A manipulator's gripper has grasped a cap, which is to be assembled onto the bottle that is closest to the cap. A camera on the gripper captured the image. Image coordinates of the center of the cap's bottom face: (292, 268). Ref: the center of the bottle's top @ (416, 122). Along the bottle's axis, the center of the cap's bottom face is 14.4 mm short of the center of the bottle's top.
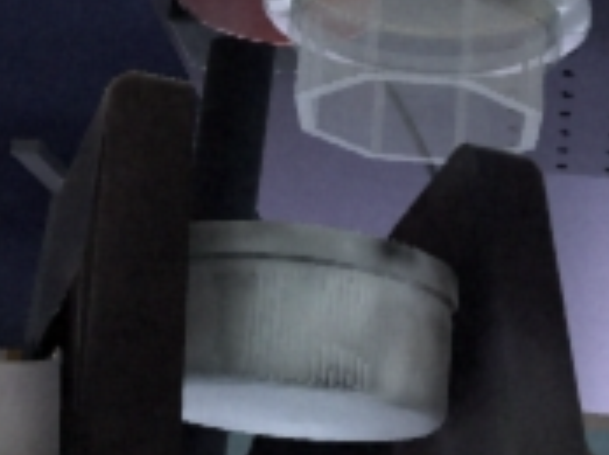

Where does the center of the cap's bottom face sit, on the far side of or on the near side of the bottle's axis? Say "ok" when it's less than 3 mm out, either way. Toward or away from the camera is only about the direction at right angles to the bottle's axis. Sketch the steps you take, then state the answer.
Leading end at (292, 268), bottle at (416, 122)
Gap along the axis ≈ 14.4 mm
Pushed straight on, it lands at (309, 113)
Its miss has a component of 1.8 px to the far side
Scale that way ≈ 3.87 px/mm
Offset = 1.8 / 3.87 = 0.5 mm
=> ok

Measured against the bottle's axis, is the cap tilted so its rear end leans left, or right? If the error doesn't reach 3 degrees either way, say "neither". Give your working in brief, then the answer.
Leading end at (292, 268)
10 mm back along its center line: (282, 386)
If it were straight, that would be at (279, 386)
The difference has a component of 2.7 px right
At about 11.95 px/mm, that's 2.7 / 11.95 = 0.2 mm
Its rear end leans asin(0.2 / 10) = 1° that way, so its leading end points left
=> neither

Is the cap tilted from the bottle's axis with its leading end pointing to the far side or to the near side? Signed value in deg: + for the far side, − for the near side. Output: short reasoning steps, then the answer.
If it were straight, the cap would be seen about 76° from end-on
It's seen about 76° from end-on
Its rear end leans 76 - 76 = 0°
=> 0
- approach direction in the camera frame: [0.13, -0.88, 0.47]
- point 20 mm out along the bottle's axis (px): (400, 346)
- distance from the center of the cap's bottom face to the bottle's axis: 9.8 mm
